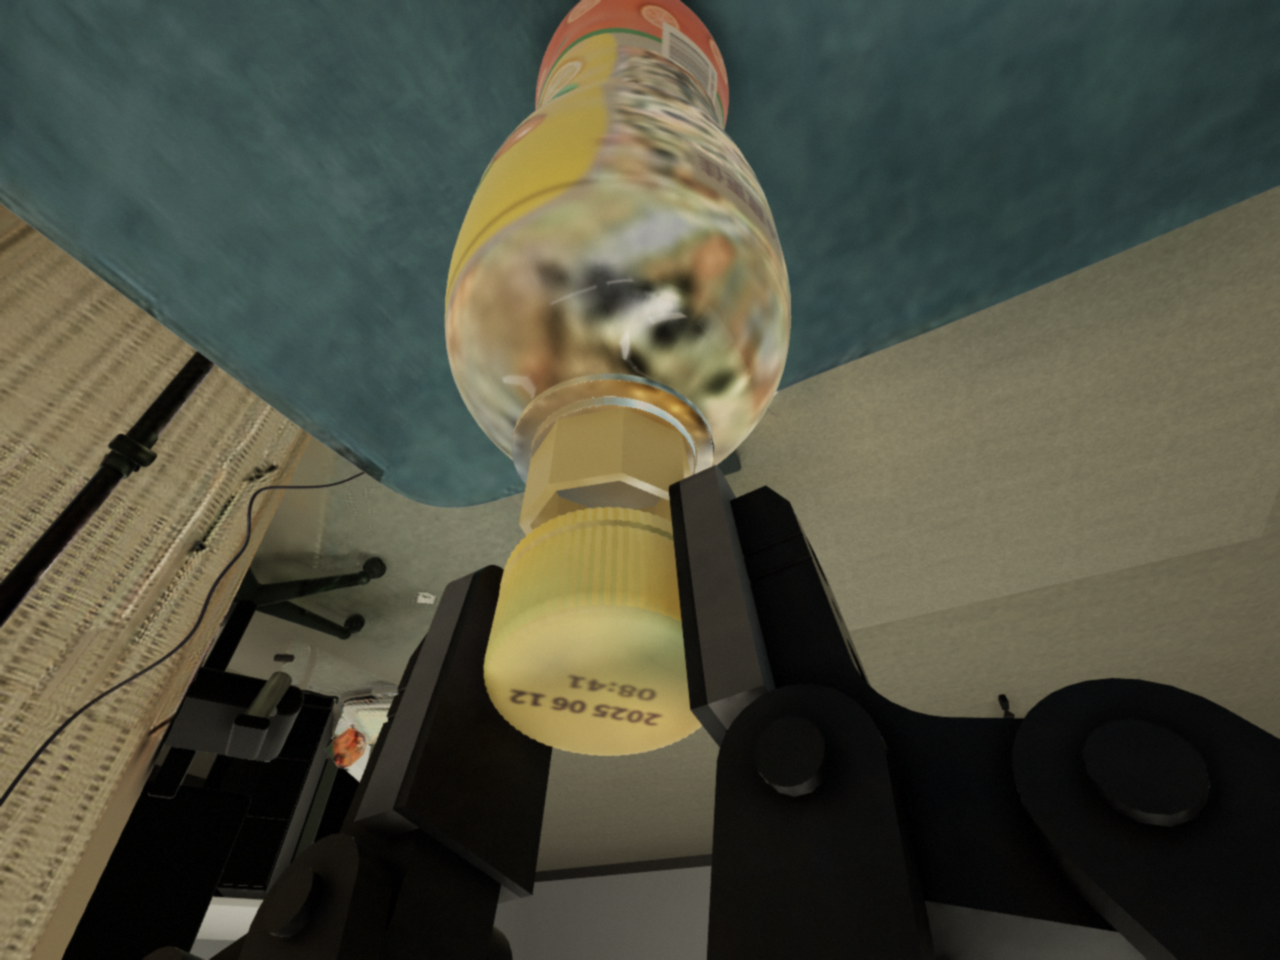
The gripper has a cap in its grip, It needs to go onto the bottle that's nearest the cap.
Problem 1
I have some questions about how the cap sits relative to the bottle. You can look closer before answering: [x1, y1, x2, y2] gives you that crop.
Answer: [430, 440, 780, 790]
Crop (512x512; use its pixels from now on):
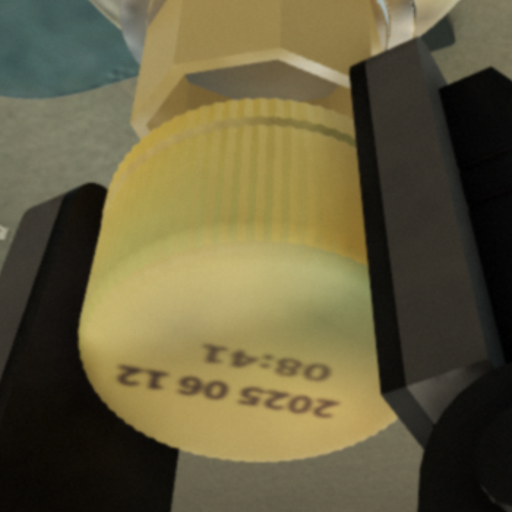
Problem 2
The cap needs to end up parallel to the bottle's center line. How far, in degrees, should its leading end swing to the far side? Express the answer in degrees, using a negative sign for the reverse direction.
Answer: -13
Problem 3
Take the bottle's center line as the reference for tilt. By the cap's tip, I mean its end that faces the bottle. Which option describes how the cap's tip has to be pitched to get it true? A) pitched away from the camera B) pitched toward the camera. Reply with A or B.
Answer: B
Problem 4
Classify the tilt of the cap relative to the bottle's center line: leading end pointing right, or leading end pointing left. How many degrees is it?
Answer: 0°
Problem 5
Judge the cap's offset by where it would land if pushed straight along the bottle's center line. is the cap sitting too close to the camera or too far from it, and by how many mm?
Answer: too far from the camera, 6.2 mm
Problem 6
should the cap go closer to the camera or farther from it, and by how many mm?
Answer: closer to the camera, 6.2 mm
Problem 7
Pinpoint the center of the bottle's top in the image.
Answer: [262, 136]
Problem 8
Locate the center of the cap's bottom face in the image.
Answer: [264, 221]
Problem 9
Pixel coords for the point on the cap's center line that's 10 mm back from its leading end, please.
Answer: [261, 302]
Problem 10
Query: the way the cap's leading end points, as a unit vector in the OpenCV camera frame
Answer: [-0.01, -0.56, 0.83]
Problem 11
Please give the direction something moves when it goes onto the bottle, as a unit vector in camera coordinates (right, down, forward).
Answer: [0.01, -0.74, 0.67]
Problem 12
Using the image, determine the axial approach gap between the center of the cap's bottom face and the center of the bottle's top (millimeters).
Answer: 5.8
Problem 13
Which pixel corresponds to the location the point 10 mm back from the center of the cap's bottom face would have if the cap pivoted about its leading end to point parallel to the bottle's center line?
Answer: [259, 317]
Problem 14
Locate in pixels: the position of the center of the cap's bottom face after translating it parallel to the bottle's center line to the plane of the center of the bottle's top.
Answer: [266, 173]
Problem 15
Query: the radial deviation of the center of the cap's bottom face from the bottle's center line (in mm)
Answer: 6.2
